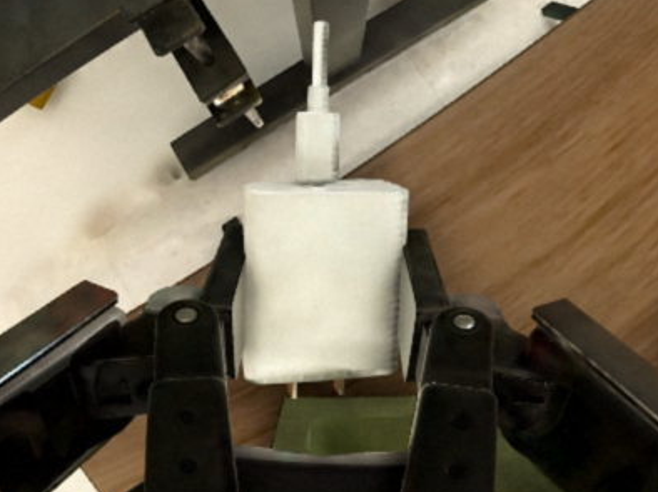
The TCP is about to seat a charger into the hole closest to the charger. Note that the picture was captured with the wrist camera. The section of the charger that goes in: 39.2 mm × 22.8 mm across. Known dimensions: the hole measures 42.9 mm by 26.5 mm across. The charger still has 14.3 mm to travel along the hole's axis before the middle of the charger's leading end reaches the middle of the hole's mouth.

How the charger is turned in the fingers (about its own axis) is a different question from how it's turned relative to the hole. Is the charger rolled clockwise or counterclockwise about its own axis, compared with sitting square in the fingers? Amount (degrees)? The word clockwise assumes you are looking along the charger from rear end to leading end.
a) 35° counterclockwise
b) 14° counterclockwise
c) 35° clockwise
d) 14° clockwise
b
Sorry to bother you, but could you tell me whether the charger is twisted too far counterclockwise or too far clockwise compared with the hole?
Counterclockwise
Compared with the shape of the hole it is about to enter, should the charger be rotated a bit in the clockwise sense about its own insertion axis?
Yes
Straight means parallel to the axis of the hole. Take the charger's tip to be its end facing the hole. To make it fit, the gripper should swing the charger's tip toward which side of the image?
Right
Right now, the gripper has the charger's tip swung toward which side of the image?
Left
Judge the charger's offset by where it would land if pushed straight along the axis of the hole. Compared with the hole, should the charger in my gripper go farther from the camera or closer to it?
It should go farther from the camera.
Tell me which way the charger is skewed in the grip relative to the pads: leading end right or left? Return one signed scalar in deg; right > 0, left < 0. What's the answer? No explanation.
1
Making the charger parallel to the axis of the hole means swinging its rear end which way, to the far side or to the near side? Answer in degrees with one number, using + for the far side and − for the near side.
8
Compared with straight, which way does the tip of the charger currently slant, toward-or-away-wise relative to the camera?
Away from the camera
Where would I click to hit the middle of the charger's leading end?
[315, 393]
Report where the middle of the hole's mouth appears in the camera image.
[383, 433]
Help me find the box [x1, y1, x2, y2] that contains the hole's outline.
[304, 413, 470, 453]
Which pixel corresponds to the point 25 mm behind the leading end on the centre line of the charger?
[318, 307]
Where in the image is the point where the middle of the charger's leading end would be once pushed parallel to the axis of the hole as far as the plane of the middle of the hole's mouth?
[314, 440]
